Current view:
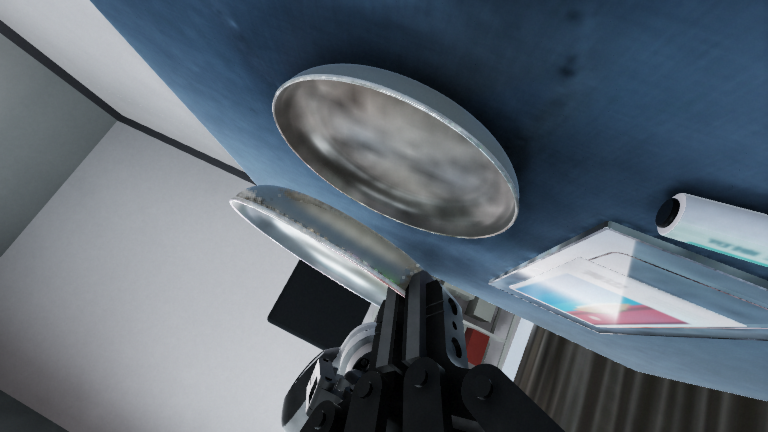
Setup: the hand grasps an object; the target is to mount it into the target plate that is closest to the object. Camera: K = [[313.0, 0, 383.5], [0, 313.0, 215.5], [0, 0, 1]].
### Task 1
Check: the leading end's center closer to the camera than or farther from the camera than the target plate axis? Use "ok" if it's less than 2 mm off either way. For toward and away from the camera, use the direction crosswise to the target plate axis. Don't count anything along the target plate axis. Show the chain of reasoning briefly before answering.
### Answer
Leading end at x=355, y=245, target plate at x=387, y=177
Gap along the axis ≈ 36.8 mm
Pushed straight in, it lands at x=382, y=192
Its miss has a component of 15.2 px farther from the camera
Scale that way ≈ 0.63 px/mm
Offset = 15.2 / 0.63 = 24.1 mm
So: Farther
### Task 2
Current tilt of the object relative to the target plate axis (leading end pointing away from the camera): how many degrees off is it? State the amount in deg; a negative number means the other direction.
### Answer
+2
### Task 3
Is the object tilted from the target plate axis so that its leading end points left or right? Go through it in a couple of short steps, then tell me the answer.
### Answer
Leading end at x=355, y=245
10 mm back along its center line: x=345, y=260
If it were straight, that would be at x=347, y=260
The difference has a component of 1.6 px left
At about 1.75 px/mm, that's 1.6 / 1.75 = 0.9 mm
Its back end leans asin(0.9 / 10) = 5° that way, so its leading end points right
So: Right
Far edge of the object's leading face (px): x=348, y=257
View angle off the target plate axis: 67°
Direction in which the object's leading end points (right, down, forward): [0.50, -0.81, 0.31]
